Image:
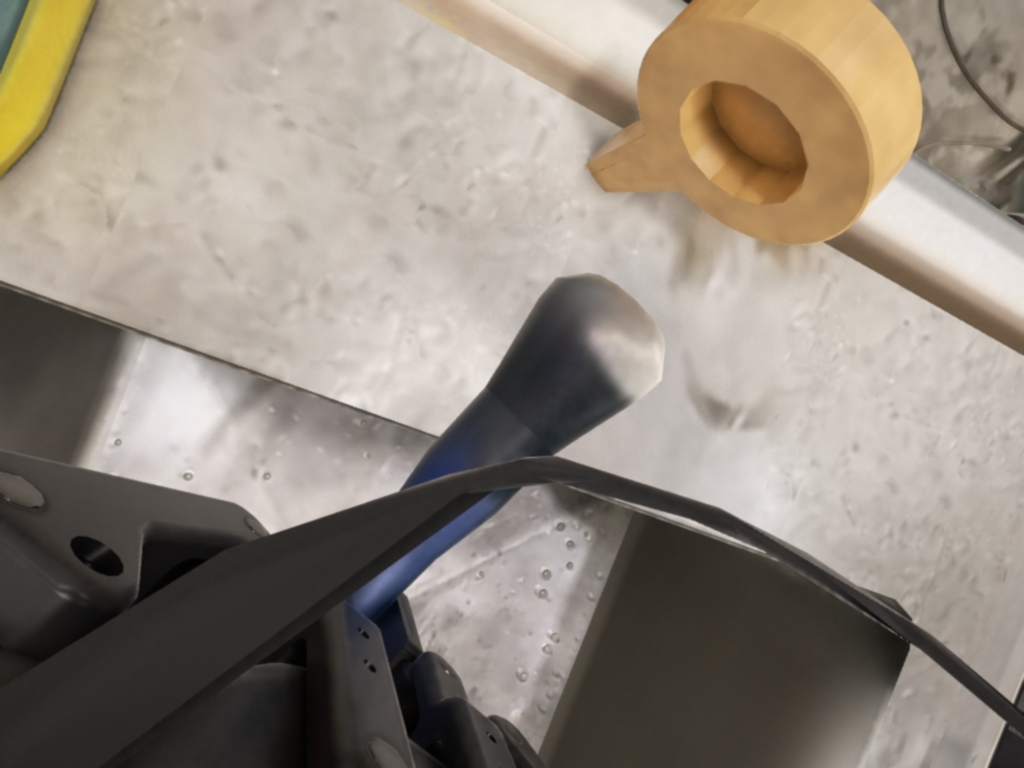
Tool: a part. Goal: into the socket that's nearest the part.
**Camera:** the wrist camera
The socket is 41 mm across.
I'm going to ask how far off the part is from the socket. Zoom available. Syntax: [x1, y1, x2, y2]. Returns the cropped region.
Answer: [390, 0, 1020, 630]
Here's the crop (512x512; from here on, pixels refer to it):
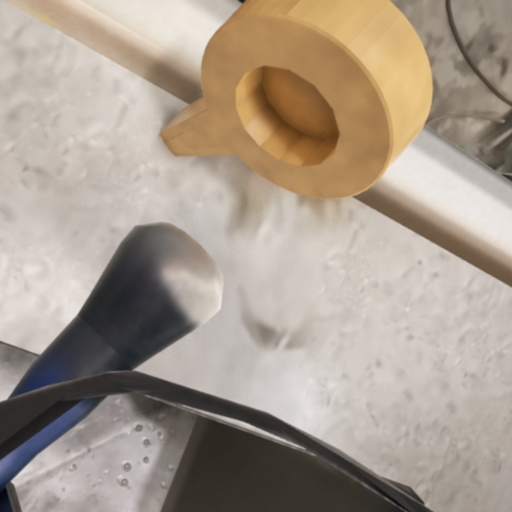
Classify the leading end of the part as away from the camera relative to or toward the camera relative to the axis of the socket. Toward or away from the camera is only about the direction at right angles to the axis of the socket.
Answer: away
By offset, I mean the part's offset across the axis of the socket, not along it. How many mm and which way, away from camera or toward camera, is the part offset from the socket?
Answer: 2.8 mm away from the camera.
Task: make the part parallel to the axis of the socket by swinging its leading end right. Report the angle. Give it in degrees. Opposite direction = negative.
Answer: -2
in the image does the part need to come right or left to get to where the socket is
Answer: left
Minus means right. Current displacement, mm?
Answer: -7.6 mm
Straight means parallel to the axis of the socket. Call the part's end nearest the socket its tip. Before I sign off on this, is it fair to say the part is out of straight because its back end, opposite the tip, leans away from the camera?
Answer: Yes
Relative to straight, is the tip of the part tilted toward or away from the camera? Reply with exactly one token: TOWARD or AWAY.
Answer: TOWARD
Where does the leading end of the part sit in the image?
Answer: (190, 253)
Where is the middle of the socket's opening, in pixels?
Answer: (283, 119)
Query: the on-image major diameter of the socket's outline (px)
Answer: 119 px
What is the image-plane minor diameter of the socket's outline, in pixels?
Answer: 80 px
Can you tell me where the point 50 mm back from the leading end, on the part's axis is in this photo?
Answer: (85, 360)
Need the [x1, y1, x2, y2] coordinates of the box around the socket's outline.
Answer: [235, 65, 338, 165]
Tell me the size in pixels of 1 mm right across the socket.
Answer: 2.9
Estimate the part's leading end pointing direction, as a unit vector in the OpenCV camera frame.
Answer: [0.70, -0.71, 0.06]
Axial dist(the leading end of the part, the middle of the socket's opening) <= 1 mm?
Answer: no
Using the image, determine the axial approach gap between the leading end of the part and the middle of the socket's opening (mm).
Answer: 56.2 mm
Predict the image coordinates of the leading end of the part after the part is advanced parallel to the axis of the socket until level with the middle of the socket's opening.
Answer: (296, 138)
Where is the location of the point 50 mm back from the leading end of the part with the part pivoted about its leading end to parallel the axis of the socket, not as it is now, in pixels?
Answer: (88, 363)
